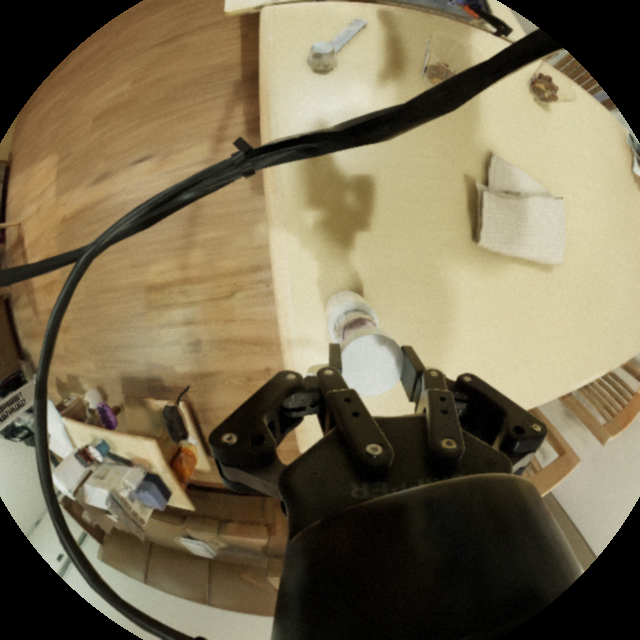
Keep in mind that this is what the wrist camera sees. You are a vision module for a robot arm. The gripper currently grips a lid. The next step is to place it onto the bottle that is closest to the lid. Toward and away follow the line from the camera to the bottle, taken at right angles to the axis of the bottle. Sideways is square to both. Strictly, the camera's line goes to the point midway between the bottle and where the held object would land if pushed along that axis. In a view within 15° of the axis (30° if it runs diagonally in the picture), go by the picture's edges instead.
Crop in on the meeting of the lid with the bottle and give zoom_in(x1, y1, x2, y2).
zoom_in(300, 280, 420, 400)
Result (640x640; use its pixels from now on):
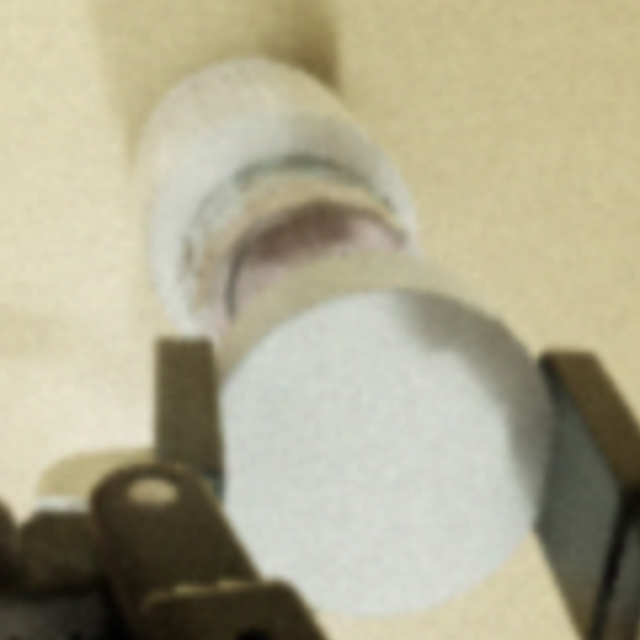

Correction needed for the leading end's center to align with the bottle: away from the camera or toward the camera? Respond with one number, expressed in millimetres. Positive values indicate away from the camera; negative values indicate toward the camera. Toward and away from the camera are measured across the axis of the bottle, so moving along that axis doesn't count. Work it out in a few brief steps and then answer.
Leading end at (367, 412), bottle at (320, 314)
Gap along the axis ≈ 37.1 mm
Pushed straight on, it lands at (321, 315)
Its miss has a component of 1.1 px away from the camera
Scale that way ≈ 5.84 px/mm
Offset = 1.1 / 5.84 = 0.2 mm
So: -0.2

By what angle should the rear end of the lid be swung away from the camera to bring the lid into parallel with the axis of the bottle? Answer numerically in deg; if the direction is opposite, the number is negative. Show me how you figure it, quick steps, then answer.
Leading end at (367, 412)
10 mm back along its center line: (376, 441)
If it were straight, that would be at (382, 445)
The difference has a component of 5.9 px toward the camera
At about 6.95 px/mm, that's 5.9 / 6.95 = 0.8 mm
Its rear end leans asin(0.8 / 10) = 5° that way, so its leading end points away from the camera
So: 5

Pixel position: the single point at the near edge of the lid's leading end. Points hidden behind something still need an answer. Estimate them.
(299, 267)

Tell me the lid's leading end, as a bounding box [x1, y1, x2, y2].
[200, 250, 528, 561]

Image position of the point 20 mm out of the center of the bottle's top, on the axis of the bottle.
(343, 362)

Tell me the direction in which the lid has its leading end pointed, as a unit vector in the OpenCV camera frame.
[0.06, -0.22, 0.97]
